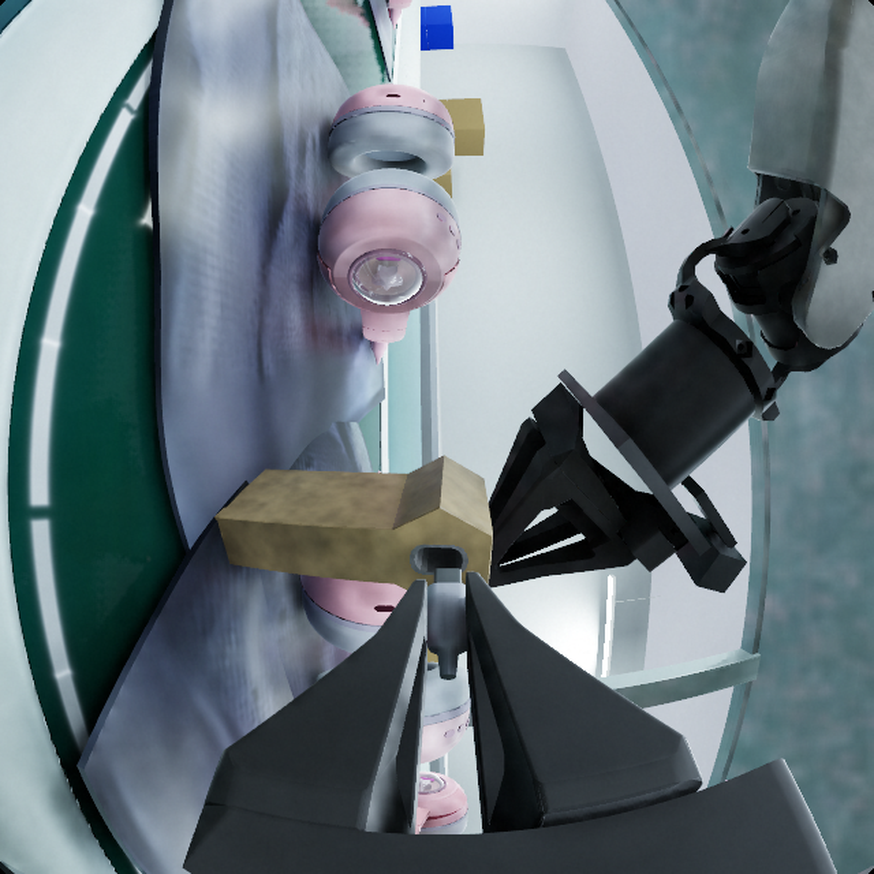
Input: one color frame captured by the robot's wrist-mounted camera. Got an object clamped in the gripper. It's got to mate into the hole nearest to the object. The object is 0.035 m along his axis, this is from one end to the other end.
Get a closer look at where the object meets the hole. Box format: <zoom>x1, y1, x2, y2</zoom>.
<zoom>330, 520, 550, 740</zoom>
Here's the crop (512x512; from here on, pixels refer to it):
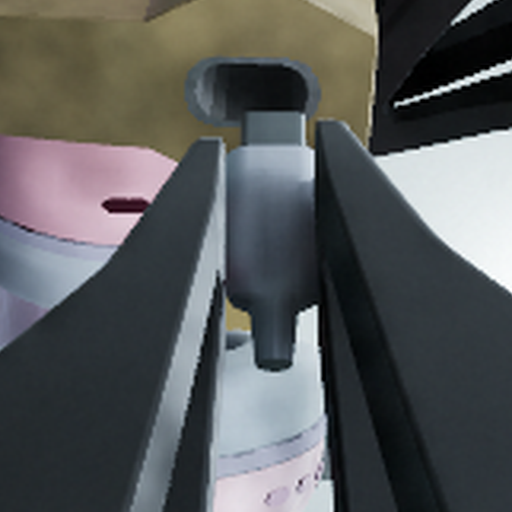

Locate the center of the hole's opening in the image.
(252, 93)

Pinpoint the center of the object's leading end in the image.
(272, 117)

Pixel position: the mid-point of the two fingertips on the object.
(268, 171)

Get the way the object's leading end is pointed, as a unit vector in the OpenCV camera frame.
[0.01, -0.57, 0.82]

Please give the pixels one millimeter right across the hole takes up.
7.5

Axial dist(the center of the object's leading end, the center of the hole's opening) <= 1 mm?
No

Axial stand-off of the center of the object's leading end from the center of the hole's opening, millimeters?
5.7 mm

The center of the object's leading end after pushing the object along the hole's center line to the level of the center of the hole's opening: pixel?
(273, 93)

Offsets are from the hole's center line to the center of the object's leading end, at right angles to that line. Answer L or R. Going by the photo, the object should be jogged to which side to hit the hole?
L

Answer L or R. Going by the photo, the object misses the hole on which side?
R

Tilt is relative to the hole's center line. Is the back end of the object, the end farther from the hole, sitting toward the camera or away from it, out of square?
Away from it

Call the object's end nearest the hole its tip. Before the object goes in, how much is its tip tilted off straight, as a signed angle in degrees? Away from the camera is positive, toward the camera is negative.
-17°

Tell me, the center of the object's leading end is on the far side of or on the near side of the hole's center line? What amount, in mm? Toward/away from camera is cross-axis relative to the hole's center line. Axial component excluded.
Near side, 0.2 mm

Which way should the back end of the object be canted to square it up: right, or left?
It should be canted left.
